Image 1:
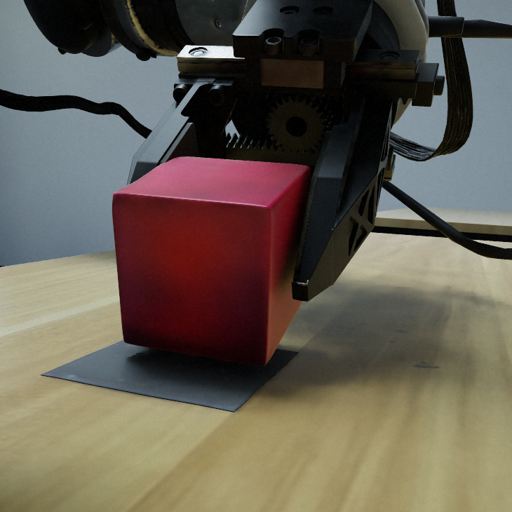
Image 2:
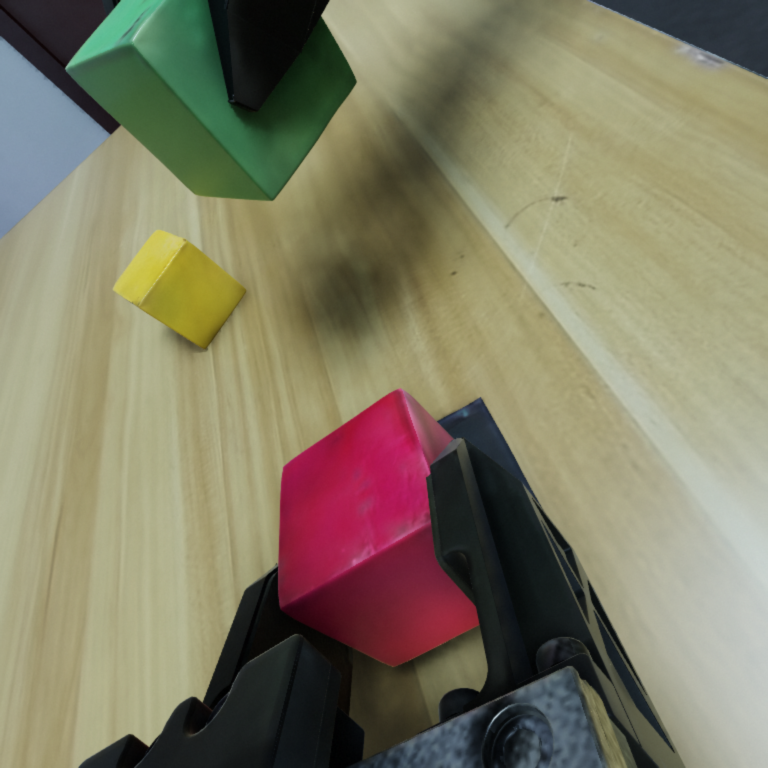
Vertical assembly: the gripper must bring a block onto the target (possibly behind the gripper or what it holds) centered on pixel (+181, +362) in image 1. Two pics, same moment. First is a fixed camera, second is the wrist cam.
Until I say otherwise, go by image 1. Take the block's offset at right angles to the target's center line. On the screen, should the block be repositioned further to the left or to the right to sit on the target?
It should be repositioned further to the left.

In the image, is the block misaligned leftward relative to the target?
No

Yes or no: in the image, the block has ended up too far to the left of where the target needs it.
No

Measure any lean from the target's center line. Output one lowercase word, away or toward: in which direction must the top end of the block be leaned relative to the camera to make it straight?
away

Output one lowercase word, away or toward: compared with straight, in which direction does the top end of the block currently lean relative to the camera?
toward

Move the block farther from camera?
No

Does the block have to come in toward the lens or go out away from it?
in

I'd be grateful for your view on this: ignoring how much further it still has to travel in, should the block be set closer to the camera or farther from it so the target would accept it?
closer

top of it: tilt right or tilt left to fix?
right

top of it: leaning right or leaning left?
left
